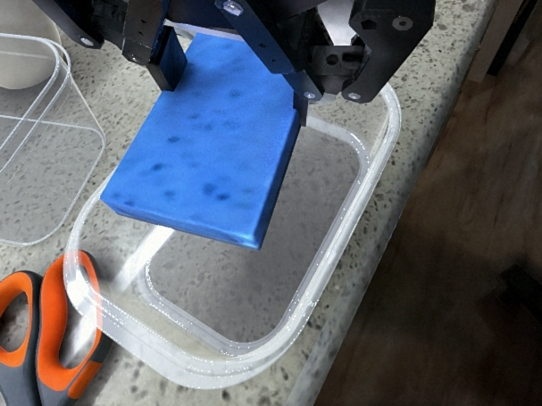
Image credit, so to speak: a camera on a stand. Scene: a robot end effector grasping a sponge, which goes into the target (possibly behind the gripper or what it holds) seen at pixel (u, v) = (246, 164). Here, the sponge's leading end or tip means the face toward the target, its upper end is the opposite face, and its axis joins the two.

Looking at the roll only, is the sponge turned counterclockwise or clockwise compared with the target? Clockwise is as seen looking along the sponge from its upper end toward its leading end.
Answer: counterclockwise

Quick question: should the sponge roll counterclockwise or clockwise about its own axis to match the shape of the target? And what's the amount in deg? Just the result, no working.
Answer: clockwise, 14 deg

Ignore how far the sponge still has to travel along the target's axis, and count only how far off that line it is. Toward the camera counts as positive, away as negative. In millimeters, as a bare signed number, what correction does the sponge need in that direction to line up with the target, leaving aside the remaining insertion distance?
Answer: 12.9

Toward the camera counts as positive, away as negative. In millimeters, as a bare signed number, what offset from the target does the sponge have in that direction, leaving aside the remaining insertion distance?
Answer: -12.9

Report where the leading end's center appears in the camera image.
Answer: (228, 136)

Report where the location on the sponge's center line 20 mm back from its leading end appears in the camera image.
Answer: (220, 113)

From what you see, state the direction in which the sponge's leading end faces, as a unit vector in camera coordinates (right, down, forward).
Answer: [0.06, 0.54, 0.84]

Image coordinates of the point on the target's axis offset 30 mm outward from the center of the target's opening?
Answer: (236, 132)

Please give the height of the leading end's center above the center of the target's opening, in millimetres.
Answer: 11.7 mm

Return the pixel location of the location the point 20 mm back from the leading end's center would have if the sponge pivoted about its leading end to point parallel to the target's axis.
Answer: (220, 113)

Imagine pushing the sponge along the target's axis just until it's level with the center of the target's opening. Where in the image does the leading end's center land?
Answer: (232, 148)
